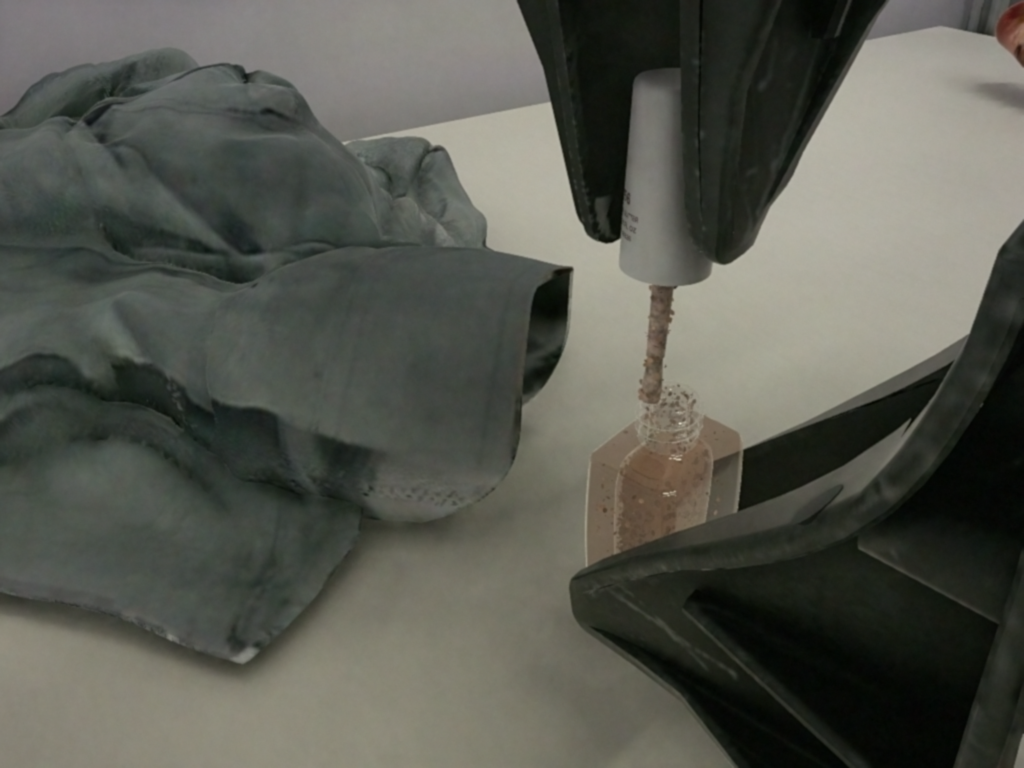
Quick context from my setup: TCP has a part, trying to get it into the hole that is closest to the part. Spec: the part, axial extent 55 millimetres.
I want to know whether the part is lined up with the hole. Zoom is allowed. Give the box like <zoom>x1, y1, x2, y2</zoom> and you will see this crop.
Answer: <zoom>540, 260, 750, 470</zoom>
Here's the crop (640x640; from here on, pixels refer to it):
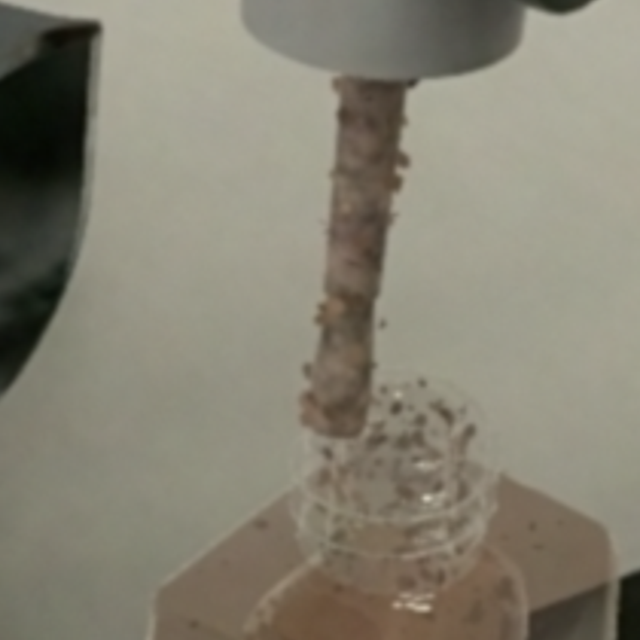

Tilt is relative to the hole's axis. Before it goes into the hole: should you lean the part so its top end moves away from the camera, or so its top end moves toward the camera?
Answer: toward

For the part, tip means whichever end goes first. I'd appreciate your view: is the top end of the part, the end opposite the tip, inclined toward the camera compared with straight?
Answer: No

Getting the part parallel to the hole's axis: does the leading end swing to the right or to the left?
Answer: Right

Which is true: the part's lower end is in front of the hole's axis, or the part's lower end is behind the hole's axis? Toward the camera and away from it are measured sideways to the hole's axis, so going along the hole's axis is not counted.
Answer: In front

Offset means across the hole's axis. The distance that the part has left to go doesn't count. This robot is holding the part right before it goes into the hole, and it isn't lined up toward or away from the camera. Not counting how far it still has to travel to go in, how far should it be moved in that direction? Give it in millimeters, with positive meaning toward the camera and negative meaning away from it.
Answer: -4.0 mm

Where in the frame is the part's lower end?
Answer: [331, 434]

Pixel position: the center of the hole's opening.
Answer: [398, 414]

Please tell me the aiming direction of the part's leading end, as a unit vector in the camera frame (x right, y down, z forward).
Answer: [-0.02, 0.86, 0.51]

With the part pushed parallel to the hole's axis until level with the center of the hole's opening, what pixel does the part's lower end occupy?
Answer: [330, 448]
